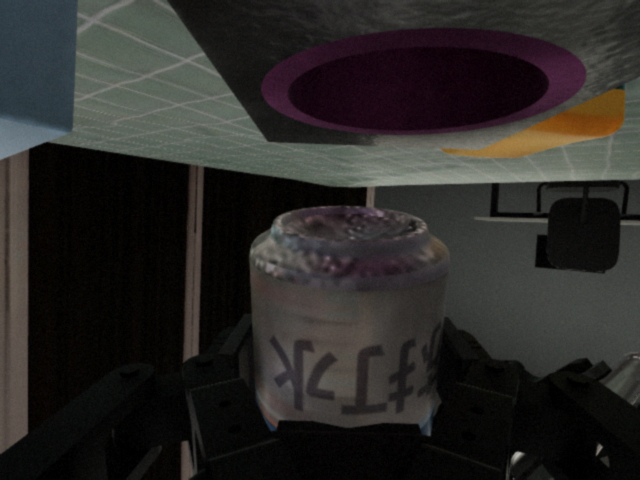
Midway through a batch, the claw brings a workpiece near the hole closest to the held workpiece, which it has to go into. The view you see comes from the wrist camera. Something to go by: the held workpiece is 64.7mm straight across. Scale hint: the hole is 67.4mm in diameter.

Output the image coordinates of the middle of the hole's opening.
(408, 101)
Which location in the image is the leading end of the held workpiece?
(349, 220)
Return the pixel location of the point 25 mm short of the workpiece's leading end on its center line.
(346, 291)
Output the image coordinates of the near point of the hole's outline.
(424, 46)
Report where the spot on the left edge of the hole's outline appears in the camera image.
(290, 102)
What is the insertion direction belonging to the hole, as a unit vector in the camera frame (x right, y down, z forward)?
[0.04, -1.00, -0.05]
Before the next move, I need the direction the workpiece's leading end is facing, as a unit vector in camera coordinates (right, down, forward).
[0.01, -0.96, -0.28]
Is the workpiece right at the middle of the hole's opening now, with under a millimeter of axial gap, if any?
no
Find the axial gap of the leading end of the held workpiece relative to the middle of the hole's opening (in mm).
33.6
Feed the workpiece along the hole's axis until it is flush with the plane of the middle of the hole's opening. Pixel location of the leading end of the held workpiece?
(353, 115)
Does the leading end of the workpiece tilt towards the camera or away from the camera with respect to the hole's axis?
towards
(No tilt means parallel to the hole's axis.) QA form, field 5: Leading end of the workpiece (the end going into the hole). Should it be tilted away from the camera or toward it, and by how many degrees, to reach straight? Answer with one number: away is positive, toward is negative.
14°
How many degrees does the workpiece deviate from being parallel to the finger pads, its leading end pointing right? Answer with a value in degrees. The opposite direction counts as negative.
1
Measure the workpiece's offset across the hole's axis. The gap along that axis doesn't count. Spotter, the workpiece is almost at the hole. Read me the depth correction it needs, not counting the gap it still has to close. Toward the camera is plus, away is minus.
+13.5 mm
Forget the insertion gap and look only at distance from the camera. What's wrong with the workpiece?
Too far from the camera.
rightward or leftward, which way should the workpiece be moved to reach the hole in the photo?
rightward
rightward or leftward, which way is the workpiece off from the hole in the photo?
leftward
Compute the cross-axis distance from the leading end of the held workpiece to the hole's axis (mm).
21.0
